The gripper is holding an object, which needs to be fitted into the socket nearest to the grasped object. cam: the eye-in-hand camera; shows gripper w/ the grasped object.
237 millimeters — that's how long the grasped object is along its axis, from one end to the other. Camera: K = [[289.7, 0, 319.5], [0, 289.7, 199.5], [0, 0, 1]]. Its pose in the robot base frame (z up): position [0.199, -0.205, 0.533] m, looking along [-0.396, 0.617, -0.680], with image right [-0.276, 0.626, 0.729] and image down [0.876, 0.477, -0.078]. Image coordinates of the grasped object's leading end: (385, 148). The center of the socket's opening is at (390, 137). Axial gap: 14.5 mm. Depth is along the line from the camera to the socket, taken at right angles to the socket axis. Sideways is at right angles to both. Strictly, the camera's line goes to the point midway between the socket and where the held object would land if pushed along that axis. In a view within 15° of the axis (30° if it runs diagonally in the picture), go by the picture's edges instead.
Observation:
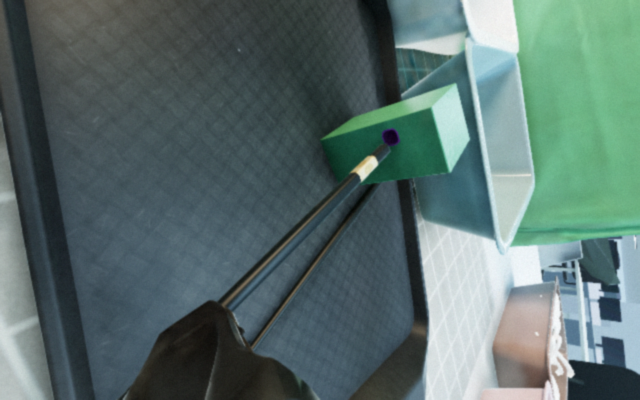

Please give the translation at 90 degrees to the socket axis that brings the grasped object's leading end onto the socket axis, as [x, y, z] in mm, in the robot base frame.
[-1.2, -1.9, -1.7]
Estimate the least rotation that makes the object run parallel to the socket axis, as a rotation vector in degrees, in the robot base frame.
[-2, -4, -3]
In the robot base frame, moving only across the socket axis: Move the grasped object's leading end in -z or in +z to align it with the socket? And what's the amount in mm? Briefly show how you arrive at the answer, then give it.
Move down in the image ≈ -2.8 mm, along [0.45, 0.77, 0.46]
Move away from the camera ≈ 0.5 mm, along [0.23, 0.39, -0.89]
z: -2.8 × 0.46 + 0.5 × -0.89 = -1.7 mm
Answer: -z, 1.7 mm
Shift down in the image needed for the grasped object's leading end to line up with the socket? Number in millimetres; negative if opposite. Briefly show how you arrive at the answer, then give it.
Leading end at (385, 148), socket at (390, 137)
Gap along the axis ≈ 14.5 mm
Pushed straight in, it lands at (393, 140)
Its miss has a component of 4.1 px down in the image
Scale that way ≈ 1.48 px/mm
Offset = 4.1 / 1.48 = 2.8 mm
Answer: -2.8
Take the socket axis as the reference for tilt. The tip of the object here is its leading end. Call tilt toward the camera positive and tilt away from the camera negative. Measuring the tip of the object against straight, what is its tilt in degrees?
+5°
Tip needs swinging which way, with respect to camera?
Away from the camera.
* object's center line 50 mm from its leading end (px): (342, 190)
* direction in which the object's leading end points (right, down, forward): [0.59, -0.56, 0.58]
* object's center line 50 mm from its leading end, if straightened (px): (346, 185)
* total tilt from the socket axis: 5°
